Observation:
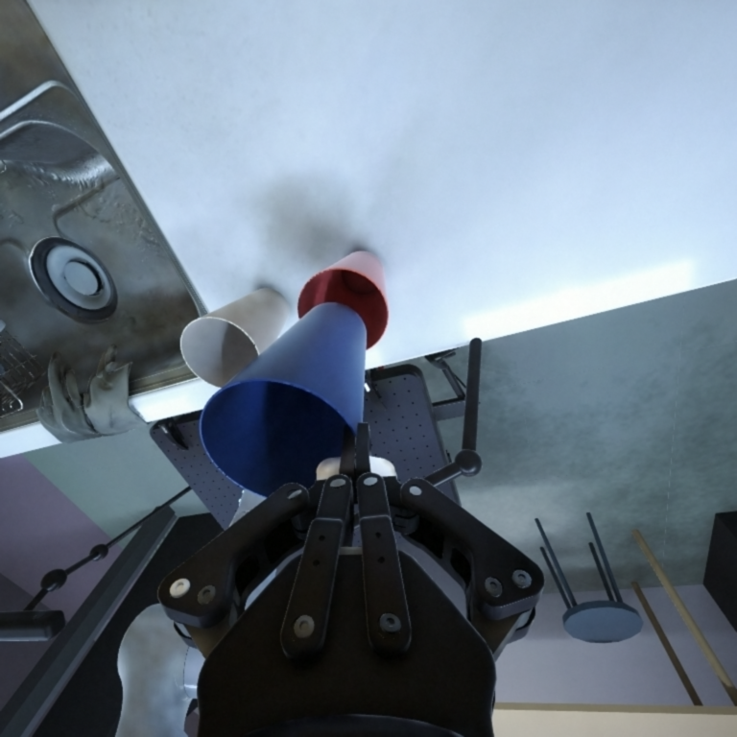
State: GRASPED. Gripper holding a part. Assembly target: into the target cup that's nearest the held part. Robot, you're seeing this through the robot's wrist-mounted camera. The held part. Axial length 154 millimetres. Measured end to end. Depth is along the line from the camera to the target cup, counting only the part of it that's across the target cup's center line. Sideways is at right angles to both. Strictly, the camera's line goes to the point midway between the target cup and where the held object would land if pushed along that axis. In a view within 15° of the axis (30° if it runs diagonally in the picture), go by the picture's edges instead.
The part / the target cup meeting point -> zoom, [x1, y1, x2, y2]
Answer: [220, 270, 480, 530]
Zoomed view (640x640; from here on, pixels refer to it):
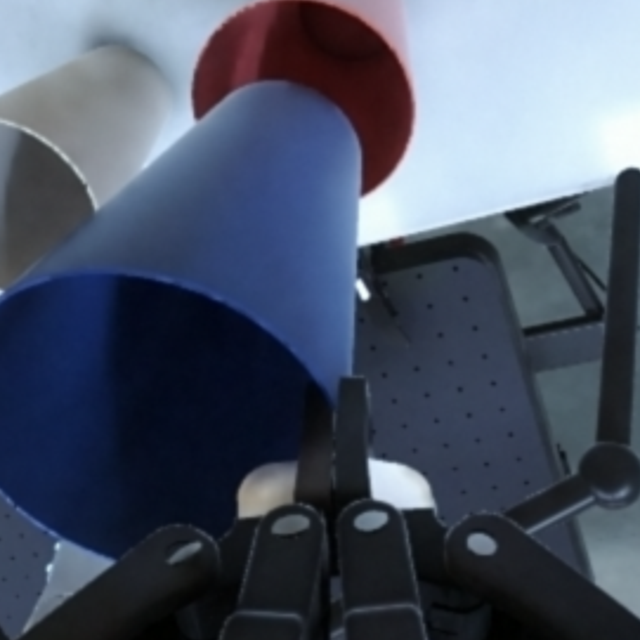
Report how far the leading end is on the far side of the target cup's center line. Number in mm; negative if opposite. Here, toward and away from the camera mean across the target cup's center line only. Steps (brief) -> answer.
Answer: Leading end at [283, 153], target cup at [302, 110]
Gap along the axis ≈ 26.1 mm
Pushed straight in, it lands at [296, 127]
Its miss has a component of 18.6 px away from the camera
Scale that way ≈ 2.27 px/mm
Offset = 18.6 / 2.27 = 8.2 mm
Answer: 8.2
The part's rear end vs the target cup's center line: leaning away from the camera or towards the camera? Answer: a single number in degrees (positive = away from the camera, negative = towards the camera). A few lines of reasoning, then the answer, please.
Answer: Leading end at [283, 153]
50 mm back along its center line: [253, 217]
If it were straight, that would be at [253, 216]
The difference has a component of 1.0 px away from the camera
At about 2.59 px/mm, that's 1.0 / 2.59 = 0.4 mm
Its rear end leans asin(0.4 / 50) = 0° that way
Answer: 0
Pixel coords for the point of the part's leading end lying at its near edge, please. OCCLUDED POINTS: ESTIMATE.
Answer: [315, 88]
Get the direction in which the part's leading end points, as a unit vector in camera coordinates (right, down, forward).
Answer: [0.12, -0.51, 0.85]
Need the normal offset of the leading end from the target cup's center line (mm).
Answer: 8.2 mm
